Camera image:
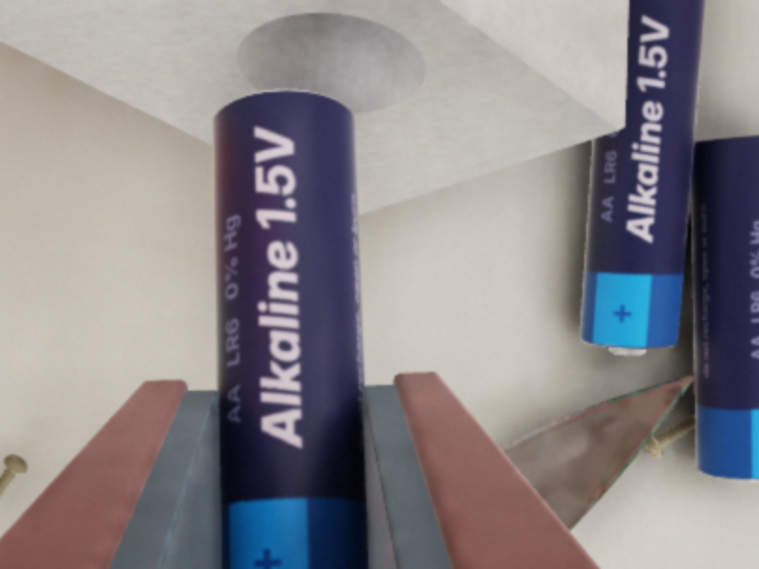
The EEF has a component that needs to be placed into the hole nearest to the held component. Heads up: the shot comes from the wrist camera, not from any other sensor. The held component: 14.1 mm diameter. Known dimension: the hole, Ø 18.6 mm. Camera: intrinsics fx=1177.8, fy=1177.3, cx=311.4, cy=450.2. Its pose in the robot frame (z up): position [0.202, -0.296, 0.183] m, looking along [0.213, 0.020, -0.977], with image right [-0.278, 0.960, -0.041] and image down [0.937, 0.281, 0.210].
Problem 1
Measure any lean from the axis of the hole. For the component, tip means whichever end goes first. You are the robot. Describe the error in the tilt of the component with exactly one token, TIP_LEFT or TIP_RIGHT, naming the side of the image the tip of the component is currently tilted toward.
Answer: TIP_LEFT
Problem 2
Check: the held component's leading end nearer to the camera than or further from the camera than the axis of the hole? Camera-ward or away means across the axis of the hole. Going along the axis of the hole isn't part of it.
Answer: Further
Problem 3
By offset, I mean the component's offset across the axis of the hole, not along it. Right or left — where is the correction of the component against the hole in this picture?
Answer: Right
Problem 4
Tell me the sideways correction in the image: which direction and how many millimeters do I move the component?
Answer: Right, 4.2 mm
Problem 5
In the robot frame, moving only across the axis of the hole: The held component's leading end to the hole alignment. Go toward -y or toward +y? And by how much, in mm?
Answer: +y, 4.1 mm
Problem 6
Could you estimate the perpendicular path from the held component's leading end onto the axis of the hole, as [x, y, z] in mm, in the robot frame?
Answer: [-1.1, 4.1, 0.6]
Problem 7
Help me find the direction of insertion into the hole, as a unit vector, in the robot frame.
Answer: [-0.89, -0.19, -0.41]
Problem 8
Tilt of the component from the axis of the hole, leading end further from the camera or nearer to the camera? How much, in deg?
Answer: Nearer, 3°
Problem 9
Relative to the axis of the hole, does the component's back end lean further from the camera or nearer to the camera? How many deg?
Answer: Further, 3°
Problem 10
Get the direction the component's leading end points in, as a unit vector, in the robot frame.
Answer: [-0.89, -0.30, -0.35]
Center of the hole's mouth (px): (331, 67)
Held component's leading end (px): (283, 119)
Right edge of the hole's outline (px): (424, 76)
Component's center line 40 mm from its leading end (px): (294, 524)
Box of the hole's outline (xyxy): [237, 12, 425, 114]
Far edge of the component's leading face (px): (281, 147)
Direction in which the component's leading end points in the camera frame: [-0.03, -0.99, 0.14]
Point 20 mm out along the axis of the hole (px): (314, 257)
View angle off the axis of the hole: 60°
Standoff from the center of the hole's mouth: 5.6 mm
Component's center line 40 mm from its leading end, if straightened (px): (245, 520)
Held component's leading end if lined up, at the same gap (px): (326, 118)
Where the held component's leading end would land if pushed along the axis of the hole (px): (288, 67)
